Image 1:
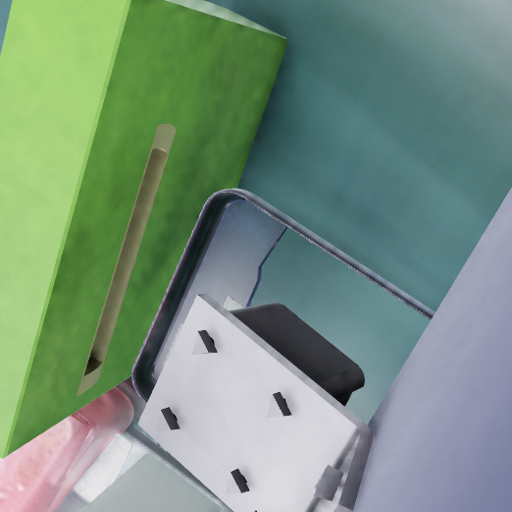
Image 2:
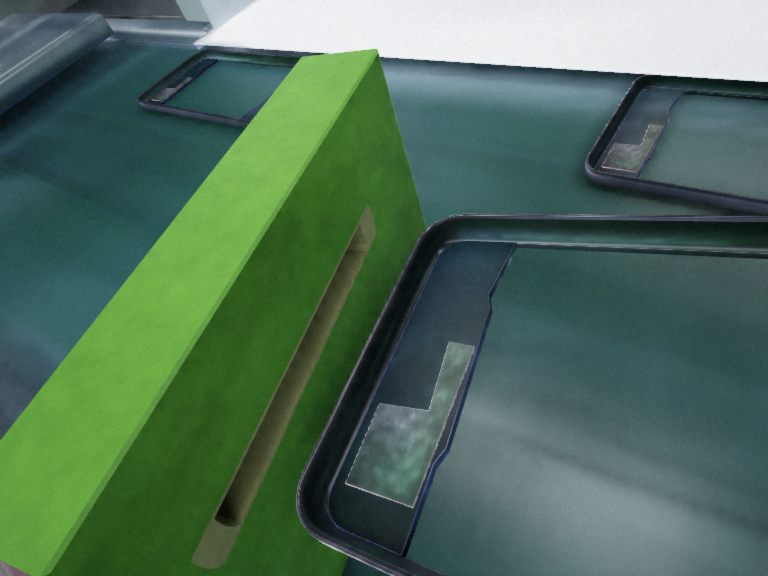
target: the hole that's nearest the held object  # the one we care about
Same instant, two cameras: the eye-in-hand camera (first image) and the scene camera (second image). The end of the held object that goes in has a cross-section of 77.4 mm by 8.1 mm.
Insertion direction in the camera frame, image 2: [-0.91, -0.09, 0.40]
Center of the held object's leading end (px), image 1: (174, 286)
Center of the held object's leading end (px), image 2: (373, 349)

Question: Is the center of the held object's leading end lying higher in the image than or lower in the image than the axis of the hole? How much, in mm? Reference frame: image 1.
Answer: 1 mm higher

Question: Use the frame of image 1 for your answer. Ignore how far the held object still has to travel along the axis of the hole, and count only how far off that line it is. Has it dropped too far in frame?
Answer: No
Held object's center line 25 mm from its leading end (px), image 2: (480, 369)
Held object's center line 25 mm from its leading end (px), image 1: (242, 331)
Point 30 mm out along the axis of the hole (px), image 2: (428, 375)

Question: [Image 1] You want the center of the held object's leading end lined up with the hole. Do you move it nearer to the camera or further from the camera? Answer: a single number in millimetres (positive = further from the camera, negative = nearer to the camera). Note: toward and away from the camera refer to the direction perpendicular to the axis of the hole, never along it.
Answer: 4

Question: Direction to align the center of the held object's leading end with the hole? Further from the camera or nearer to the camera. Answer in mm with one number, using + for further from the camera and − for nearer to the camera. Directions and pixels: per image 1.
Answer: 4

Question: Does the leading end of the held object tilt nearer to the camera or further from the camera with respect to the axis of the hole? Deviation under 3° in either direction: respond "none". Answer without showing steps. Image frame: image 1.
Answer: Further

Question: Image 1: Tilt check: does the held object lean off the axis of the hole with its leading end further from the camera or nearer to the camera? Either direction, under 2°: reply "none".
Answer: Further
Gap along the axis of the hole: 17 mm
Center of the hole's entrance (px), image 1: (124, 266)
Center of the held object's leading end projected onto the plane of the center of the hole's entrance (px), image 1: (120, 261)
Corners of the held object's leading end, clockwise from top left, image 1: (208, 190), (224, 188), (143, 370), (126, 378)
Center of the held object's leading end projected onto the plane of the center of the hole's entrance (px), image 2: (306, 339)
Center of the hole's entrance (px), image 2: (307, 354)
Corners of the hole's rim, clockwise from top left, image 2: (359, 224), (368, 246), (236, 532), (213, 519)

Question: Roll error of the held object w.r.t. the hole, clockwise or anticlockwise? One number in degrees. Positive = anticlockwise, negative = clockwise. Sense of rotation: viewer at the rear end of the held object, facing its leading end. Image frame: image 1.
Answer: 1

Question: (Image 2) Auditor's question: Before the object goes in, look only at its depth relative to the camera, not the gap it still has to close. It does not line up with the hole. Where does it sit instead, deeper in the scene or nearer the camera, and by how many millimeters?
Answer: Nearer the camera, 2 mm

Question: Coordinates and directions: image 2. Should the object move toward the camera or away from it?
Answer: away
